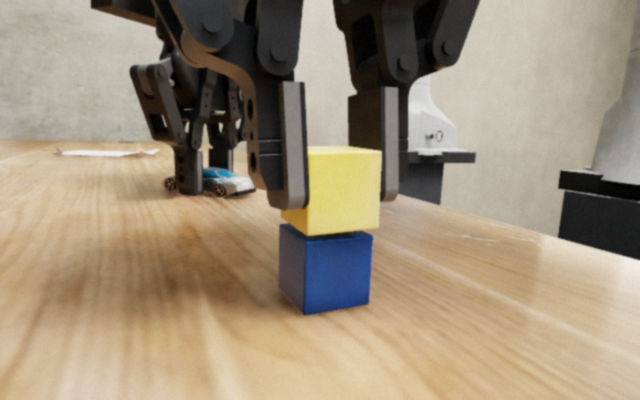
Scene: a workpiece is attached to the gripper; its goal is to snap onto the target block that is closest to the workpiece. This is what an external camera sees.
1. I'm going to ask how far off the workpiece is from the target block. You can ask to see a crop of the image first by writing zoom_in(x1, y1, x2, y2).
zoom_in(230, 90, 430, 290)
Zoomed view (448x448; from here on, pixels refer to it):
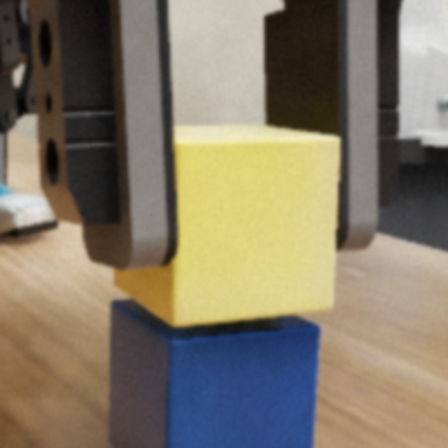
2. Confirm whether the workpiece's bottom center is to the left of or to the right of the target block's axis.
Right
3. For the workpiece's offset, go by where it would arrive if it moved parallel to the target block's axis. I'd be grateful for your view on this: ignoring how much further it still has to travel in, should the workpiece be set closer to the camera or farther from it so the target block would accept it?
farther
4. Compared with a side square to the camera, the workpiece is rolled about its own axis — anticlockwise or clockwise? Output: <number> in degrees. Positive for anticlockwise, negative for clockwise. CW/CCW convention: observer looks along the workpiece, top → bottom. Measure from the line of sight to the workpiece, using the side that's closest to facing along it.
+25.2
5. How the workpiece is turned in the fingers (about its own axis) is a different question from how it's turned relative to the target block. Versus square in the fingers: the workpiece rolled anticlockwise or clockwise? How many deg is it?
0.8° clockwise
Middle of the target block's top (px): (211, 311)
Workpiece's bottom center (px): (218, 298)
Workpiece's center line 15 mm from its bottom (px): (220, 202)
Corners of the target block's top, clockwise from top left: (108, 298), (245, 289), (324, 325), (169, 339)
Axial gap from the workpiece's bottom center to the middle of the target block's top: 2.8 mm
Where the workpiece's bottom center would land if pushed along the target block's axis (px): (217, 315)
